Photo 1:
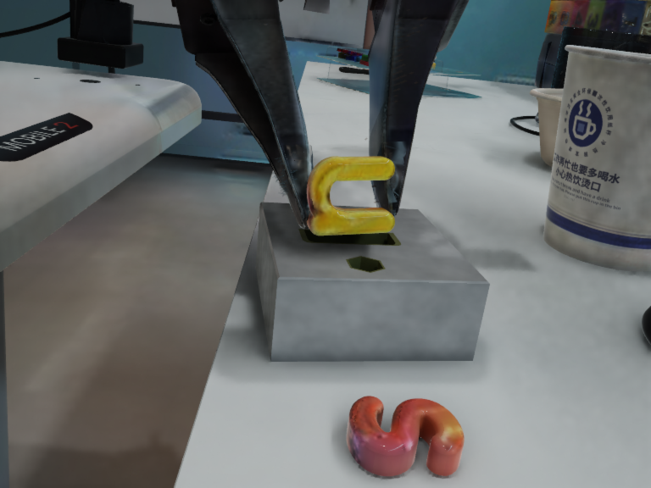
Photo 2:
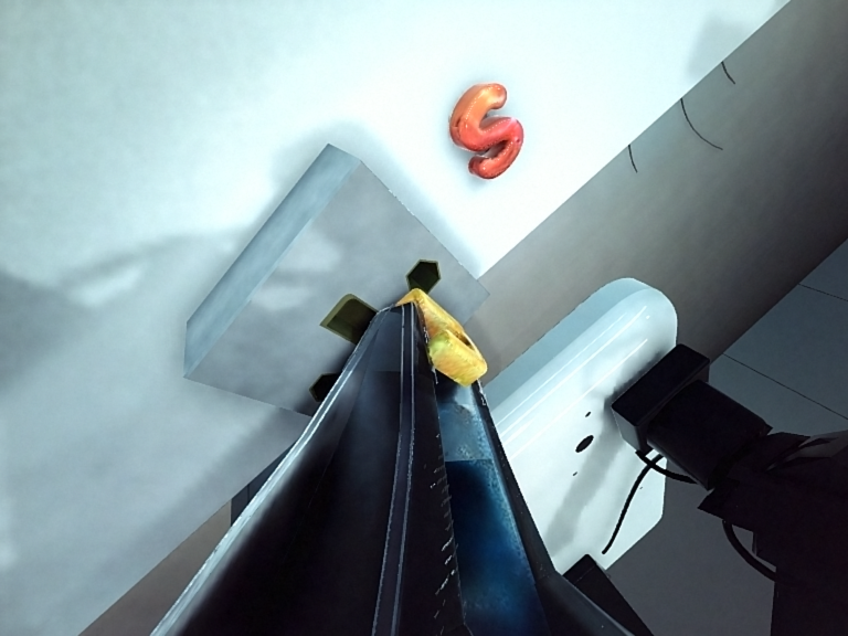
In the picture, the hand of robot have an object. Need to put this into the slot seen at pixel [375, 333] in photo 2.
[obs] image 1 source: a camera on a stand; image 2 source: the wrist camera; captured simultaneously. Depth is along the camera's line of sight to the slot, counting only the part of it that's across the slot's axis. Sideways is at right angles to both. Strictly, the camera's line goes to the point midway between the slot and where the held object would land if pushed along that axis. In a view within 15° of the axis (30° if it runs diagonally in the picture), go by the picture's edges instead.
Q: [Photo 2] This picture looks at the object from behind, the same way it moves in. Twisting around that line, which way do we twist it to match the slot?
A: Counterclockwise.
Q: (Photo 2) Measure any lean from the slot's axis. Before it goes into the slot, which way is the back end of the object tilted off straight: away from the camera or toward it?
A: The back end is tilted 7° away from the camera.
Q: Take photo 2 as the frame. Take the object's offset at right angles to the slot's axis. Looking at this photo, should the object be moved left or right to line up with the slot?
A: It should be moved left.
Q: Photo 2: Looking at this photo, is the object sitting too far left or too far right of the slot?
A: It's sitting too far right.
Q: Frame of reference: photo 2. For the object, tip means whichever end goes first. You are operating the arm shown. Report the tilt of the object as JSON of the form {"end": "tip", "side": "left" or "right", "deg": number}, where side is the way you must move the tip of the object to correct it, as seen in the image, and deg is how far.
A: {"end": "tip", "side": "left", "deg": 7}
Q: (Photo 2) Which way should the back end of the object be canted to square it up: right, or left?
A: It should be canted right.
